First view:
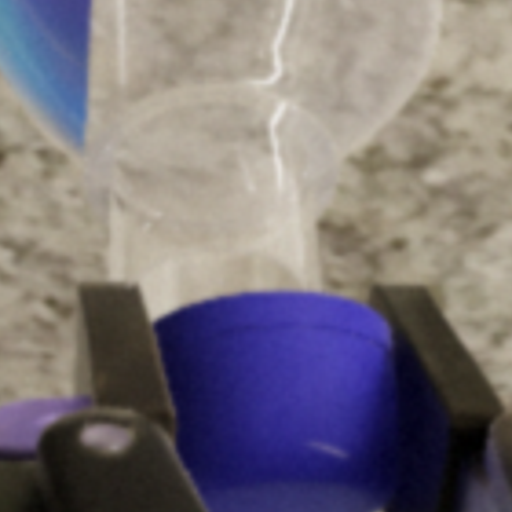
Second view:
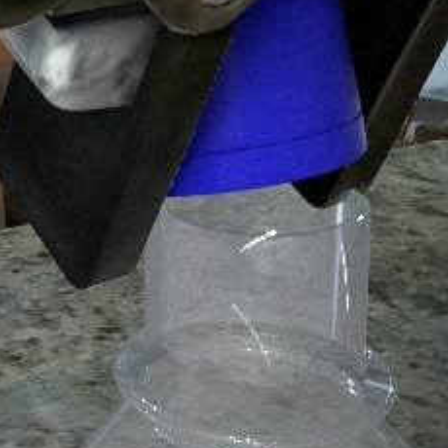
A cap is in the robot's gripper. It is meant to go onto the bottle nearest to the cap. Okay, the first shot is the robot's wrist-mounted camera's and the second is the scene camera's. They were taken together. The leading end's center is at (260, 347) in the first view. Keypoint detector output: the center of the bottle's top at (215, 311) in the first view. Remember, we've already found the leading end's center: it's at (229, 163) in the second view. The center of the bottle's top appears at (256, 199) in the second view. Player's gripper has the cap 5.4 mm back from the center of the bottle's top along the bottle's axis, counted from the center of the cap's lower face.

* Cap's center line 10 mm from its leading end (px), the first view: (266, 429)
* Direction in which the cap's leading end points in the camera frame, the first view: [0.03, -0.84, 0.54]
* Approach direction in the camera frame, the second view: [0.01, 0.99, 0.16]
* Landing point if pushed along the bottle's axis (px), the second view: (228, 210)
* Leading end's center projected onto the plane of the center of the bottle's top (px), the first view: (258, 309)
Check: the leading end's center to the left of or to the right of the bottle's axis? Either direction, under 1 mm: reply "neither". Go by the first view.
Right
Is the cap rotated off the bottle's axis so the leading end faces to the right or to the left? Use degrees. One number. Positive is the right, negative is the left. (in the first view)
-1.1
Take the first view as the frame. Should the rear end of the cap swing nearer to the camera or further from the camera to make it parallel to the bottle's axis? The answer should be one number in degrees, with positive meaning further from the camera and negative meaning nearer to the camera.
-11.8
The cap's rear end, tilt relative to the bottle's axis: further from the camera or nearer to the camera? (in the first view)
Further
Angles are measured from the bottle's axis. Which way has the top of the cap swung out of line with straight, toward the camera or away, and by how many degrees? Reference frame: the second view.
Away from the camera, 6.4°
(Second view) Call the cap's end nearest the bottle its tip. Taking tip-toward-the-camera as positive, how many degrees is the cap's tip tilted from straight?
6.4 degrees
